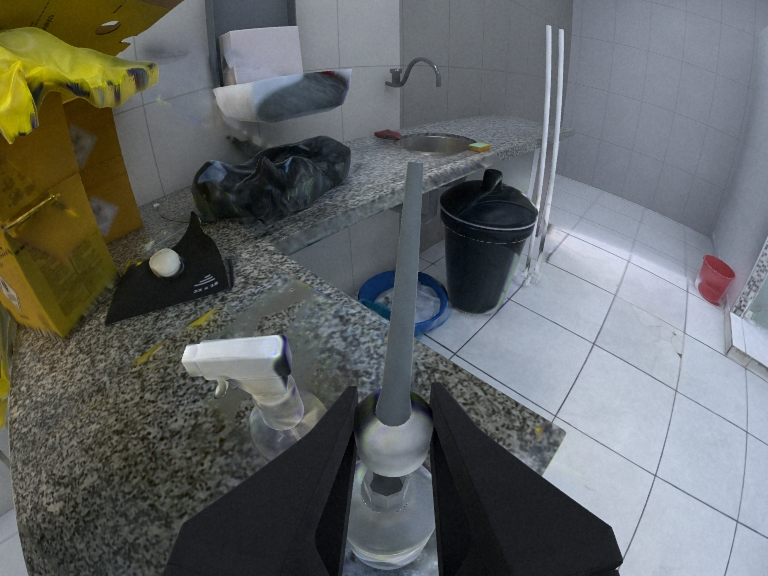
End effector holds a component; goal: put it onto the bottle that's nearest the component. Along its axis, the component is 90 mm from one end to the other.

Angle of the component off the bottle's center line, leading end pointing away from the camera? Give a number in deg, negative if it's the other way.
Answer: 1

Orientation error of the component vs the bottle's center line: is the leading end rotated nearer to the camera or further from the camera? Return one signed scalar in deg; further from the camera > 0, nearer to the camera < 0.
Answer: 1

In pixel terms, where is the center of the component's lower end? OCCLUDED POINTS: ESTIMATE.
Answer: (392, 444)

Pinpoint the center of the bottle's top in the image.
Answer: (386, 478)

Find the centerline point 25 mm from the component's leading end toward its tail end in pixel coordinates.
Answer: (393, 407)

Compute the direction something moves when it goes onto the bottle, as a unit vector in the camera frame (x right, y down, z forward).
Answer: [0.01, 0.79, 0.61]

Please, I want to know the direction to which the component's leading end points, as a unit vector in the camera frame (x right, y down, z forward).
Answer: [0.01, 0.78, 0.62]

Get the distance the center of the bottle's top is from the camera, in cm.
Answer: 15.6 cm

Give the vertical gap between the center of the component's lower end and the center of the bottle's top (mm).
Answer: 34.7 mm

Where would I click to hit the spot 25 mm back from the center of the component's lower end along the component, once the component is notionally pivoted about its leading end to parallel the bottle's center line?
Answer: (393, 406)

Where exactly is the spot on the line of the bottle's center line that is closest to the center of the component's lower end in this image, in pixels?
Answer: (385, 443)

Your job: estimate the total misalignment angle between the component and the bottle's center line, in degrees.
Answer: 1°
